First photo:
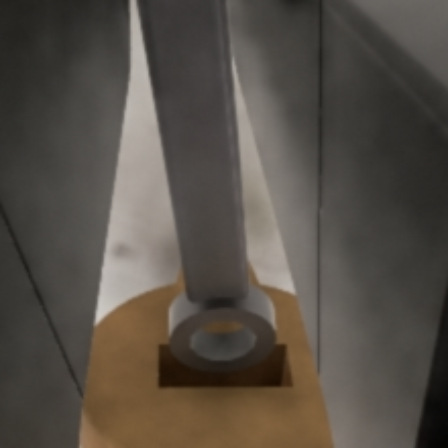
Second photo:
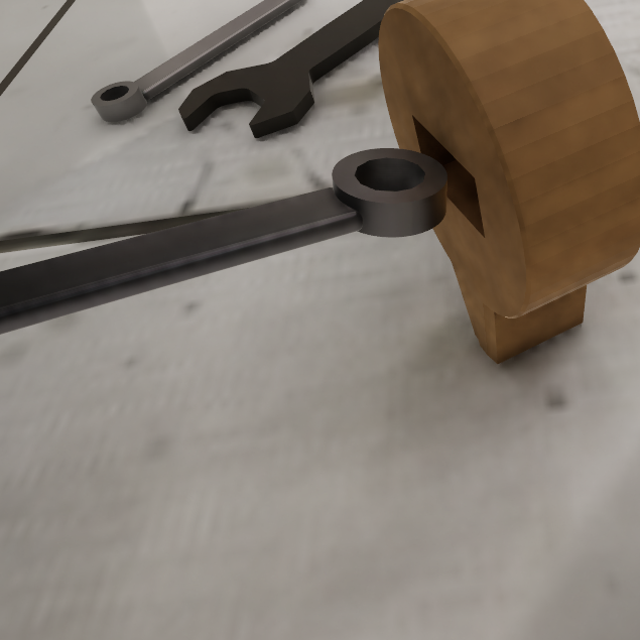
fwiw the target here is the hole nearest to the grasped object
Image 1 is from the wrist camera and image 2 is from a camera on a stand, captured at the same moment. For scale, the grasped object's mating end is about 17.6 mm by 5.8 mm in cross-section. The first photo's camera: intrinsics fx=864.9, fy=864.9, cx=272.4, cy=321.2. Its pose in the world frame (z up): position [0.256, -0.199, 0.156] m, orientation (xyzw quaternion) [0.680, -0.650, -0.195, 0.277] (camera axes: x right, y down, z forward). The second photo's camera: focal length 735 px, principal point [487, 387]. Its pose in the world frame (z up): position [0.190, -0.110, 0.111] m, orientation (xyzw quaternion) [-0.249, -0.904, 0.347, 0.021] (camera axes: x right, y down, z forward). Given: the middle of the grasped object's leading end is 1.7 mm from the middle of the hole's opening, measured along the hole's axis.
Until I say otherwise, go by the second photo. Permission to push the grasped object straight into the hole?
Not yet. Tilt the grasped object's tail end 6 deg toward the bottom of the picture and 14 deg to the far side, pivoting on its leading end. Then push it straight in.
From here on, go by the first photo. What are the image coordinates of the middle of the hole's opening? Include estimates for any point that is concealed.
[224, 365]
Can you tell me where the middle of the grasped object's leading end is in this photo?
[226, 358]
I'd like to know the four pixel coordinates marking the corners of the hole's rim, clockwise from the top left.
[158, 344], [286, 344], [293, 386], [157, 388]
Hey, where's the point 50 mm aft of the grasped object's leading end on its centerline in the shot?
[193, 134]
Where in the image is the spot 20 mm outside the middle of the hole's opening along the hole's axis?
[230, 272]
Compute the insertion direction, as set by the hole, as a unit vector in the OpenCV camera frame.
[-0.08, 0.78, 0.63]
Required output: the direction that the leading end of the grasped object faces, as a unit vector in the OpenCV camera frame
[0.04, 0.61, 0.79]
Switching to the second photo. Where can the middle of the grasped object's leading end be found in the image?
[437, 178]
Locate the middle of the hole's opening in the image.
[447, 175]
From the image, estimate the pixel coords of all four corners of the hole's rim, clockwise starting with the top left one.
[412, 114], [474, 178], [485, 238], [425, 172]
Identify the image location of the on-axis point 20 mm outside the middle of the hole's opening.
[335, 222]
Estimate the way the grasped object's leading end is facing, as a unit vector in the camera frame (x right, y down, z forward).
[0.81, -0.36, 0.46]
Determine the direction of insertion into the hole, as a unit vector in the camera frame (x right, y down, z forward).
[0.88, -0.43, 0.21]
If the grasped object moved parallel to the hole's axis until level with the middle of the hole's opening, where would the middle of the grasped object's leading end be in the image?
[447, 174]
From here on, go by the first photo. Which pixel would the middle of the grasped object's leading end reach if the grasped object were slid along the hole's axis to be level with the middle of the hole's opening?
[225, 365]
